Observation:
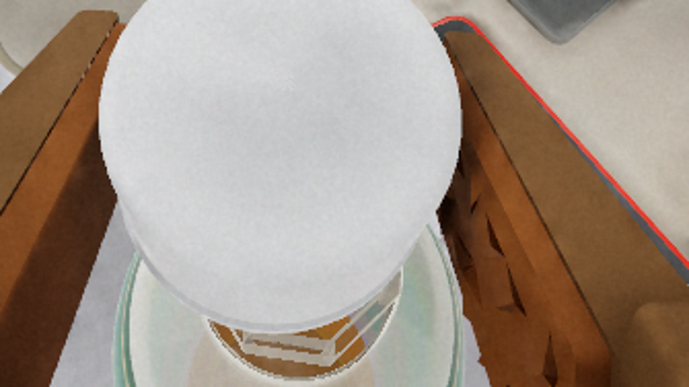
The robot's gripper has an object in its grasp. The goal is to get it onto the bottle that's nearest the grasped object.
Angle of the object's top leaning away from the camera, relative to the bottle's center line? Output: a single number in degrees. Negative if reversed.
-2
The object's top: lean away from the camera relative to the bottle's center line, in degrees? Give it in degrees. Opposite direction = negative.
-2
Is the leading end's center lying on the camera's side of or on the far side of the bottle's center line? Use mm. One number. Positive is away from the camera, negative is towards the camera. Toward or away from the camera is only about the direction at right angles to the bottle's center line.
2.4
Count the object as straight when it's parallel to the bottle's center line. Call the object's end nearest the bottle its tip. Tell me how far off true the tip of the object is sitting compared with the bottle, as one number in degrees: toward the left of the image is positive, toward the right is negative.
2°
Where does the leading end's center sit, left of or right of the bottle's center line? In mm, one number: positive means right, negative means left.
-3.3
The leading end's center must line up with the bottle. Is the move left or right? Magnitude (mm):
right, 3.3 mm
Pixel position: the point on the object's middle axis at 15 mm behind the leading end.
(283,84)
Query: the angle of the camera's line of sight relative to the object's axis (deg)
21°
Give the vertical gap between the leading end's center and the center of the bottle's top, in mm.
15.6 mm
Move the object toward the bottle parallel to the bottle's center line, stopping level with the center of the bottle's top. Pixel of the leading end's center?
(275,207)
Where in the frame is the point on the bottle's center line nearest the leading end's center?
(307,180)
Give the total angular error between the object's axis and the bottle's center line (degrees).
3°
